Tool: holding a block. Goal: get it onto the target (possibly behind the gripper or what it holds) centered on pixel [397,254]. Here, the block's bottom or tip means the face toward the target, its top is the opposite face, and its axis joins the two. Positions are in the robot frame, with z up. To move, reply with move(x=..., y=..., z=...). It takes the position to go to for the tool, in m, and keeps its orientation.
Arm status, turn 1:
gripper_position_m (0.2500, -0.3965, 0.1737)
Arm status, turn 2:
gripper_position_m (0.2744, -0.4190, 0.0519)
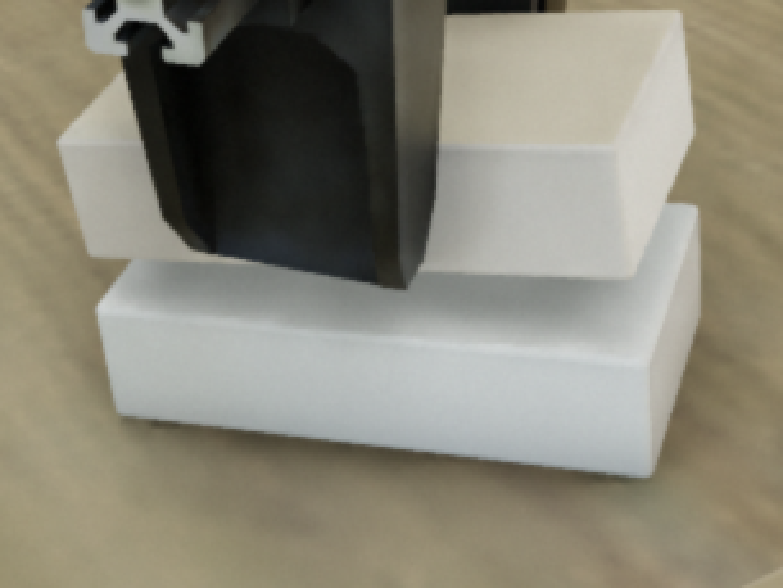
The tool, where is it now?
(0.2744, -0.4190, 0.0519)

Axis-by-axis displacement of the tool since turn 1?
(0.0244, -0.0225, -0.1218)

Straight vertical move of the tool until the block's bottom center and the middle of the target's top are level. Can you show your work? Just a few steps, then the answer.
Now at (0.2744, -0.4190, 0.0519)
Move by (0.0000, 0.0000, -0.0070)
x: 0.2744 + 0.0000 = 0.2744
y: -0.4190 + 0.0000 = -0.4190
z: 0.0519 - 0.0070 = 0.0449
Answer: move(x=0.2744, y=-0.4190, z=0.0449)
